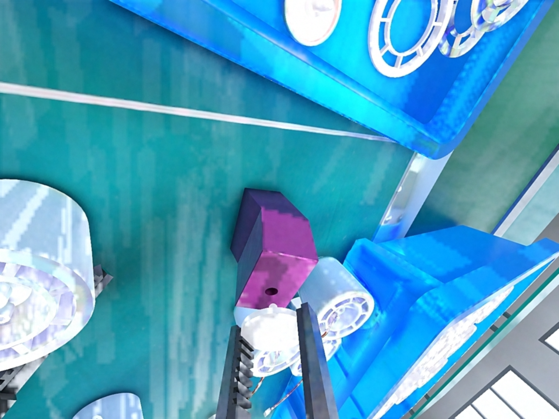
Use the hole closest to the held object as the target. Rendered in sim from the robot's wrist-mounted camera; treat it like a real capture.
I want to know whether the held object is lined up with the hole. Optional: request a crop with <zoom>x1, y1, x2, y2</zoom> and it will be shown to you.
<zoom>200, 260, 300, 360</zoom>
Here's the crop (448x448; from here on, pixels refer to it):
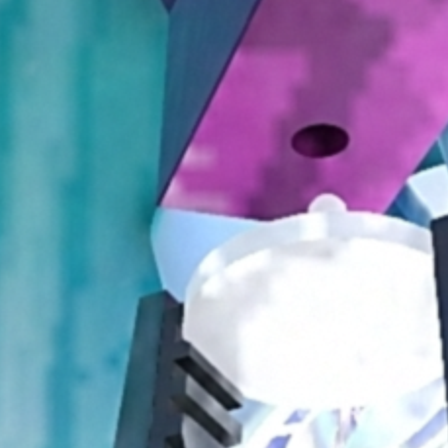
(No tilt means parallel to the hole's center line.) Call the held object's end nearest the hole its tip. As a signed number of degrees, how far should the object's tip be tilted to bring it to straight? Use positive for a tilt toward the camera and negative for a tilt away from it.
+6°
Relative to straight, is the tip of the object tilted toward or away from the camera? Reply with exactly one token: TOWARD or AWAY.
AWAY
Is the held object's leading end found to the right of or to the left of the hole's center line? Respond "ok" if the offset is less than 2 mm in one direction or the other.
ok
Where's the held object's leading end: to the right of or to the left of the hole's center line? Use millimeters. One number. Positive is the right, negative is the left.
0.4
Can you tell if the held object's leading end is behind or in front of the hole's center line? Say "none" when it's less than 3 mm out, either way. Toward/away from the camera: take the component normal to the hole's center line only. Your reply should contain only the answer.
none
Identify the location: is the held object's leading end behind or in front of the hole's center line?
In front
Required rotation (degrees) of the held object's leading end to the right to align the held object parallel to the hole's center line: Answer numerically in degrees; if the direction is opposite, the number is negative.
-1
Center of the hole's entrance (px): [320, 141]
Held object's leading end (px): [327, 202]
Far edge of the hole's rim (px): [321, 157]
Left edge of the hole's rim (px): [290, 143]
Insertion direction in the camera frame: [-0.07, -0.63, 0.78]
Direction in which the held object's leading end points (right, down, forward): [-0.05, -0.54, 0.84]
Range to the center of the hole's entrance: 15.4 cm
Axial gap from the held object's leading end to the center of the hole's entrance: 9.7 mm
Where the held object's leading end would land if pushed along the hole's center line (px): [323, 132]
